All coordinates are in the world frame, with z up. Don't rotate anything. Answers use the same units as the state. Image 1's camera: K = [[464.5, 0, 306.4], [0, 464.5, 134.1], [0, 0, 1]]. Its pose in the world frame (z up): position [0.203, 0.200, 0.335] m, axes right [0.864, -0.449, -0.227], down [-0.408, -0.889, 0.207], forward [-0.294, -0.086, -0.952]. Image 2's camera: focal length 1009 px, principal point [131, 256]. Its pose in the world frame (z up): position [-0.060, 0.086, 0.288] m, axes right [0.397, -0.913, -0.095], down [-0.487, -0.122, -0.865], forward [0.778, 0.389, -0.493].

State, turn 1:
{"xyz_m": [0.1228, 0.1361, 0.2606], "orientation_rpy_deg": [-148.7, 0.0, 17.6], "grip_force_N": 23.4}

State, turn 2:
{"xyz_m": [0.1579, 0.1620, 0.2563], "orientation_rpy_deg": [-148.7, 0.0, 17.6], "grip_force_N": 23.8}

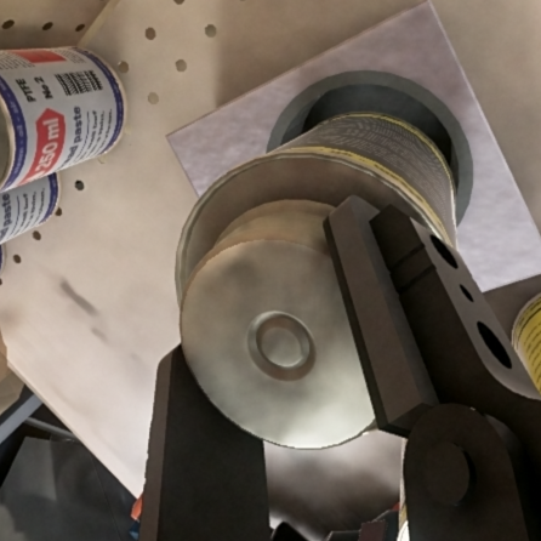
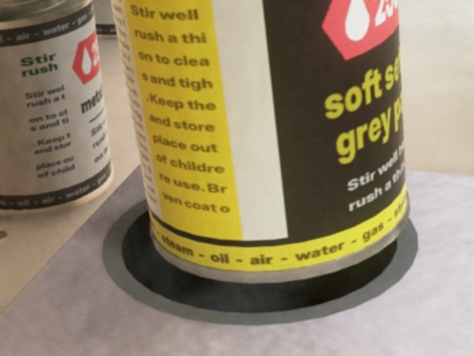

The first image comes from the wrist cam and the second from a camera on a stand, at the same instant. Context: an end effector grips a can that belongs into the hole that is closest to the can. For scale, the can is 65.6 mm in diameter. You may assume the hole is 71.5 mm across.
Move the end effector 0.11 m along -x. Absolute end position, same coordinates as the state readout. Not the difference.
[0.0479, 0.1620, 0.2563]
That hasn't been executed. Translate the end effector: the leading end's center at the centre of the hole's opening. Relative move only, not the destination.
[0.0015, 0.0063, -0.0083]
